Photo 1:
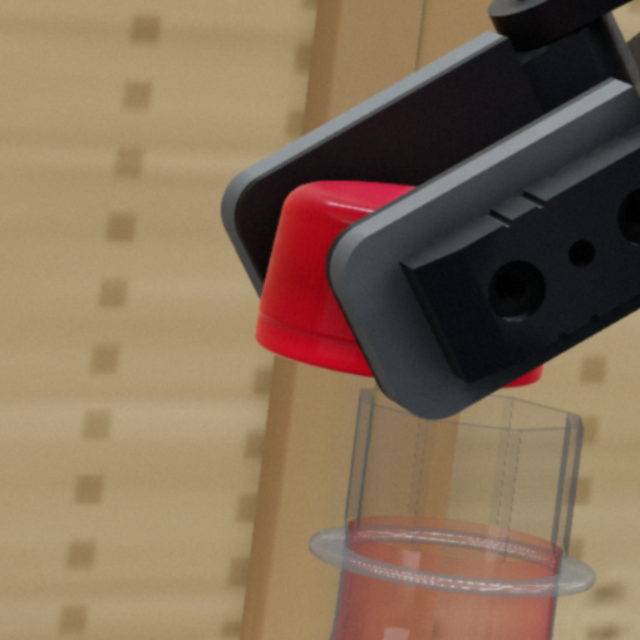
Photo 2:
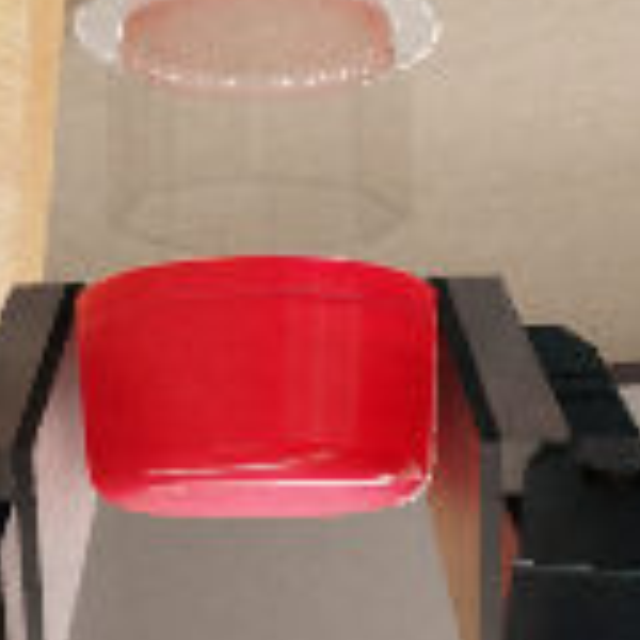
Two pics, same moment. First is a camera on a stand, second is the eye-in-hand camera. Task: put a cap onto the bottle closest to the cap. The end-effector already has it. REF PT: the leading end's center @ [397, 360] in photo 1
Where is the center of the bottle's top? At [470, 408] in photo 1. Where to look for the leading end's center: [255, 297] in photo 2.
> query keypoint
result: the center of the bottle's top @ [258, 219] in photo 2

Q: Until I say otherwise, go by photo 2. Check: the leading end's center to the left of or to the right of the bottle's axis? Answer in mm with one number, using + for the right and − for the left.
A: -0.3

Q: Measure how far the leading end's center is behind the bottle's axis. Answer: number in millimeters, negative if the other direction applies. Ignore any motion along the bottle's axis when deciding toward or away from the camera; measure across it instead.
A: 9.1

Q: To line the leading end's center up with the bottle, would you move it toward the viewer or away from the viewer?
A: Toward

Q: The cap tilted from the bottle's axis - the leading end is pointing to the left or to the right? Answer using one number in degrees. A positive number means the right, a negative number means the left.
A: -1

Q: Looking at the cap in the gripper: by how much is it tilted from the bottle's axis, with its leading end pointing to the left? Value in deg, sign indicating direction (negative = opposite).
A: 1

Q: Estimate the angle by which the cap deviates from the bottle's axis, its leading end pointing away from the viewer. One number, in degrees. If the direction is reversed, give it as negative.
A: 1
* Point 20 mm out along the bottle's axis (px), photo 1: [493, 229]
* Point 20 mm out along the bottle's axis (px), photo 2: [260, 458]
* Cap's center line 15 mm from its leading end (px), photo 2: [259, 468]
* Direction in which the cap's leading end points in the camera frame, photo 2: [-0.01, -0.94, 0.35]
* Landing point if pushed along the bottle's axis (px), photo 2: [255, 246]
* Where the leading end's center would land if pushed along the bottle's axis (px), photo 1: [392, 402]

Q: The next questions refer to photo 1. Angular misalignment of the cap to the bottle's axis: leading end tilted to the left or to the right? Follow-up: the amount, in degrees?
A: Left, 1°

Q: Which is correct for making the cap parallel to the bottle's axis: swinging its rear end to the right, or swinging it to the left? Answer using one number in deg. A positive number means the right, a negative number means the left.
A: -1
